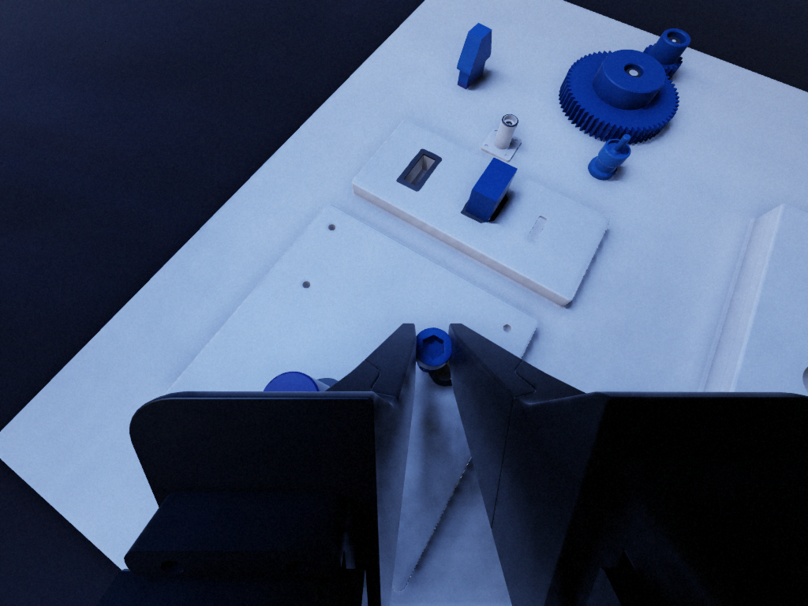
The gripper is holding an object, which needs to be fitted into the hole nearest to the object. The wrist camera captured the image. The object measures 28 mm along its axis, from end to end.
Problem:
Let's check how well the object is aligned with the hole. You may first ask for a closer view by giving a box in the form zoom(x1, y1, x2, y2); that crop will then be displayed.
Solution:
zoom(370, 310, 480, 420)
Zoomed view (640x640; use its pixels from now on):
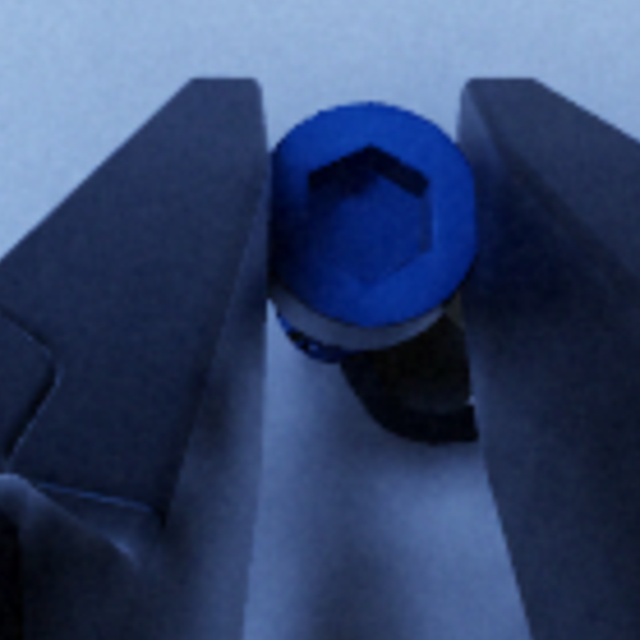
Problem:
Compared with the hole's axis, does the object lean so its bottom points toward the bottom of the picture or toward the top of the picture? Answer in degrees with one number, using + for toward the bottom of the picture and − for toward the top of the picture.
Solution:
0
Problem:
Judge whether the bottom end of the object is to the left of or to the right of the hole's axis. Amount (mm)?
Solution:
left, 7.0 mm
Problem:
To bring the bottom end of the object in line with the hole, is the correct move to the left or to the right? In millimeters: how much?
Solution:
right, 7.0 mm
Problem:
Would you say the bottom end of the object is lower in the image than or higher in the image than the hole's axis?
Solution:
higher
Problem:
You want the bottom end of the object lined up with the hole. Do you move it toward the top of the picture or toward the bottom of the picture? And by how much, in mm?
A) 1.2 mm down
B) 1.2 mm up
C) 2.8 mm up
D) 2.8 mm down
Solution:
D
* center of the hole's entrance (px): (434, 347)
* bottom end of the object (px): (332, 303)
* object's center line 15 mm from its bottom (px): (350, 259)
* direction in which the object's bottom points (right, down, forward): [-0.01, 0.34, 0.94]
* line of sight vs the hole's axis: 11°
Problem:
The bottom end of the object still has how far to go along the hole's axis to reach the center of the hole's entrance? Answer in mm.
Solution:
Can't tell exactly when looking along the axis: about 0 to 5 mm. A look from the side would settle it.
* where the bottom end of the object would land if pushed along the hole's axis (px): (331, 305)
